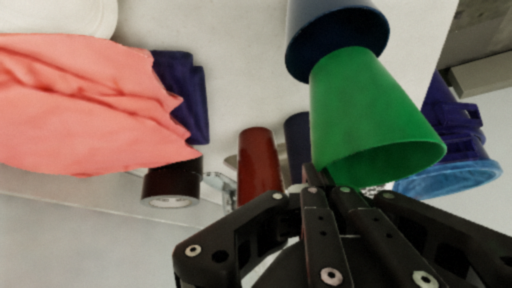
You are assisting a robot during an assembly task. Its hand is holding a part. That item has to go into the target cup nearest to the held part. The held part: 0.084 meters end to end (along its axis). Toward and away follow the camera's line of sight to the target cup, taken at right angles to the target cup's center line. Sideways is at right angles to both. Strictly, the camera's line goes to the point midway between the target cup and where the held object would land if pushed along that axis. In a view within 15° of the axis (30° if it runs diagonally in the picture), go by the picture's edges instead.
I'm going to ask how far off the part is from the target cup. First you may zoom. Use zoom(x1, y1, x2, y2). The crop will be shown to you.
zoom(190, 0, 460, 270)
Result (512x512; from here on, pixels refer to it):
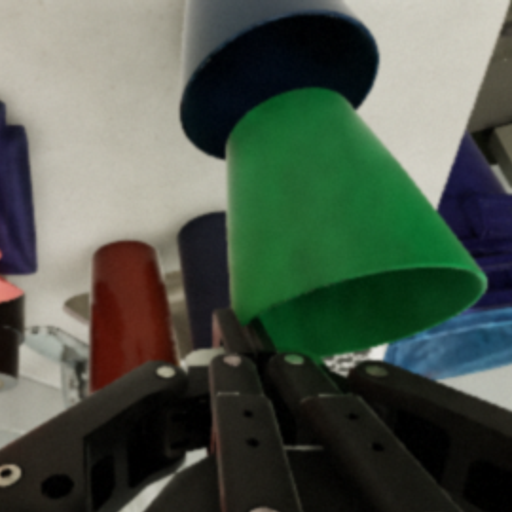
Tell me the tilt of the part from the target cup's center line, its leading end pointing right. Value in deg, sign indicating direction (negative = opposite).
-2.0
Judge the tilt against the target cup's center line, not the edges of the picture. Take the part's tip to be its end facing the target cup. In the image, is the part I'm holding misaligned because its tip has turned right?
No
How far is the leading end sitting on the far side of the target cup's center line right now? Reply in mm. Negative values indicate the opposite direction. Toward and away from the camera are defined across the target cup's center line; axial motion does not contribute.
+8
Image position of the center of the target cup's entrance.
[275, 100]
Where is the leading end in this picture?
[286, 137]
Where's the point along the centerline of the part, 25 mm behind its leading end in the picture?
[303, 184]
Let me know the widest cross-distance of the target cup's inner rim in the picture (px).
204
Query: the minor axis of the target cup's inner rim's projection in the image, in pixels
127
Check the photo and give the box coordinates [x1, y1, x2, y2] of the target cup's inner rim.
[183, 15, 373, 160]
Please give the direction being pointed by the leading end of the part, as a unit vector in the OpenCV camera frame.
[-0.10, -0.88, 0.47]
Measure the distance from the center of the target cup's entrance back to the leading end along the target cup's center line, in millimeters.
14
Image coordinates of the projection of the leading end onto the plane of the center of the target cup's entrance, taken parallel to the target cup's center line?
[278, 112]
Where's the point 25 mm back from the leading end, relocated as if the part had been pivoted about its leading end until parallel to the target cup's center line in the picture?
[300, 185]
